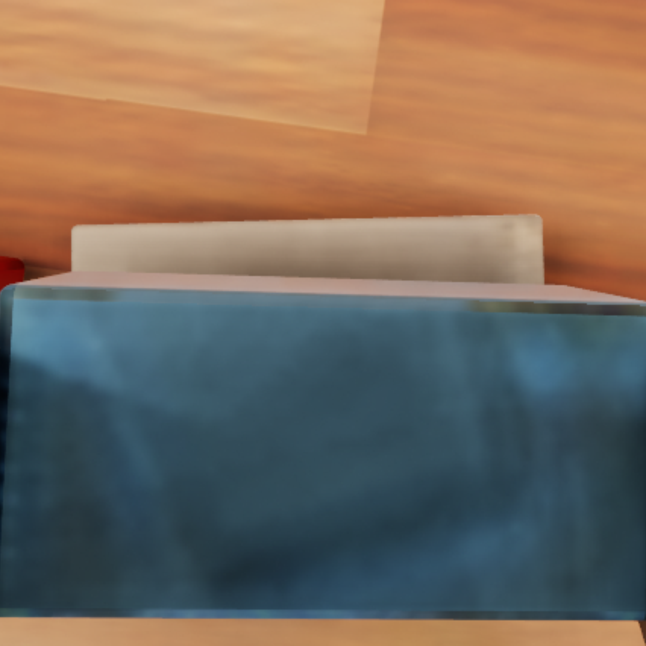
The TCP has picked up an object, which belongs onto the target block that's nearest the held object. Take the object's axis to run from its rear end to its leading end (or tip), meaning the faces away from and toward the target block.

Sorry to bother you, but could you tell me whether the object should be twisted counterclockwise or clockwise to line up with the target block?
Counterclockwise
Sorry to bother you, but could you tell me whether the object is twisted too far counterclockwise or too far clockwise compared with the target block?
Clockwise
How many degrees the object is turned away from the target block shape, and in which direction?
3° clockwise
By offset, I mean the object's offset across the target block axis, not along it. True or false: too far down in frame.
True
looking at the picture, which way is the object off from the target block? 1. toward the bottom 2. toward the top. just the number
1
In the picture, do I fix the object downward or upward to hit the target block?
Fix it upward in the picture.
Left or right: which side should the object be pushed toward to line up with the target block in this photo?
left
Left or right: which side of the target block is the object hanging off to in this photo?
right
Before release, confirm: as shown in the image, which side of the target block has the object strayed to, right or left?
Right
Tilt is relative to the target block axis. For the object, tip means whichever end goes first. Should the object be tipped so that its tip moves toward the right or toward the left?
Its tip should move toward the right.
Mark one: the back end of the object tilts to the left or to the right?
right
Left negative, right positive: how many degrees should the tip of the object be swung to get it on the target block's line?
4°
